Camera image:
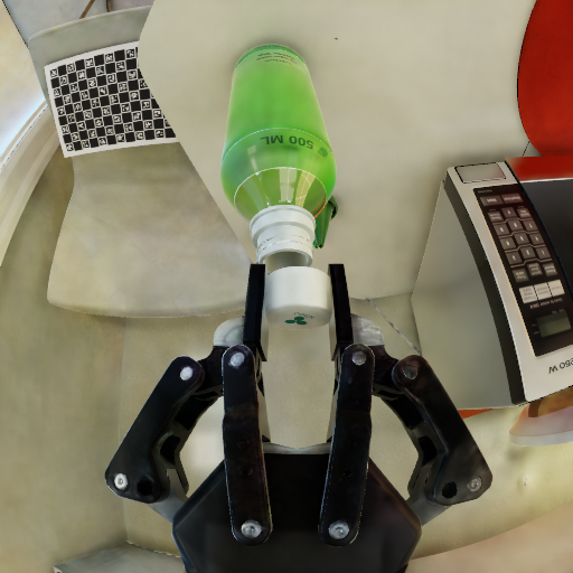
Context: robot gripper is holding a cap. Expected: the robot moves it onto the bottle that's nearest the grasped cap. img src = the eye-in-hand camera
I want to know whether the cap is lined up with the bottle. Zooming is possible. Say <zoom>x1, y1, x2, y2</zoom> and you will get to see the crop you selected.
<zoom>230, 200, 370, 340</zoom>
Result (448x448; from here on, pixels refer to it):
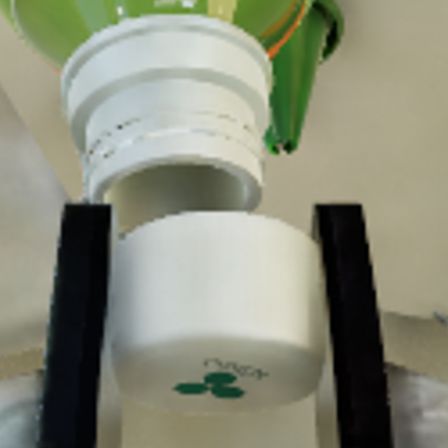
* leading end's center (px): [217, 264]
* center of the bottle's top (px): [176, 202]
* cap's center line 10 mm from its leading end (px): [217, 329]
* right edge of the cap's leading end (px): [325, 262]
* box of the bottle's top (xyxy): [89, 155, 262, 242]
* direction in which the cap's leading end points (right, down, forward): [0.02, -0.88, 0.47]
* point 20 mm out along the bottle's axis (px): [186, 332]
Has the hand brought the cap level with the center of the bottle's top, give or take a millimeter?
no
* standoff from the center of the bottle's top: 10.1 mm
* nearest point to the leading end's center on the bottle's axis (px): [181, 266]
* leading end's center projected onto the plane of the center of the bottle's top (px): [211, 200]
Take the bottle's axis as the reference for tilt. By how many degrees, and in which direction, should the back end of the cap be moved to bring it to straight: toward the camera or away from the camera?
3.0°, away from the camera
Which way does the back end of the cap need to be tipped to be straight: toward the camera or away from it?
The back end needs to be tipped away from the camera.
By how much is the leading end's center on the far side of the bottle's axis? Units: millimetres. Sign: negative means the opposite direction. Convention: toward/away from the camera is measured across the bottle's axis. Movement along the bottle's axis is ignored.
0.3
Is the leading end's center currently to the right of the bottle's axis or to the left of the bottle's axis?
right
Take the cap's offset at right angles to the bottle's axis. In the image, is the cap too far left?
No
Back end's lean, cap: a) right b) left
b
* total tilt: 5.7°
